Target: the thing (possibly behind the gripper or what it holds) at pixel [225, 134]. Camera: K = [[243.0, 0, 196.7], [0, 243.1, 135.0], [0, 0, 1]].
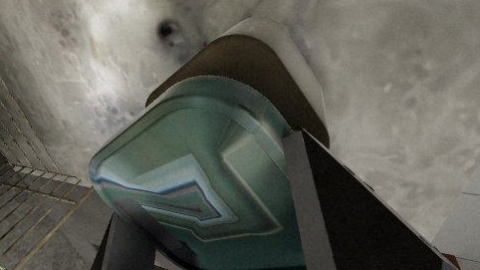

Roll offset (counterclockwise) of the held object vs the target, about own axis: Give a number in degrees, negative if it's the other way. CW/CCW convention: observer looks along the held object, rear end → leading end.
1
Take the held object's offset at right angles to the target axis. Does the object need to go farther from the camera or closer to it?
Closer to the camera, by 4.2 mm.
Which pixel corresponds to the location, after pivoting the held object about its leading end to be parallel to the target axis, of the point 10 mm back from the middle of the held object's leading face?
(200,208)
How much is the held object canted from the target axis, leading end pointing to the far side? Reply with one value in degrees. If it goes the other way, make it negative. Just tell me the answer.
0
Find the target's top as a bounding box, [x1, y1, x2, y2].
[143, 39, 328, 195]
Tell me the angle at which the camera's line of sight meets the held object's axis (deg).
52
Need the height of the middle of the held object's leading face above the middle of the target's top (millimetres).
39.3
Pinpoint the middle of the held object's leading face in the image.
(208,192)
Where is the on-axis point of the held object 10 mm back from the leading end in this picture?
(201,208)
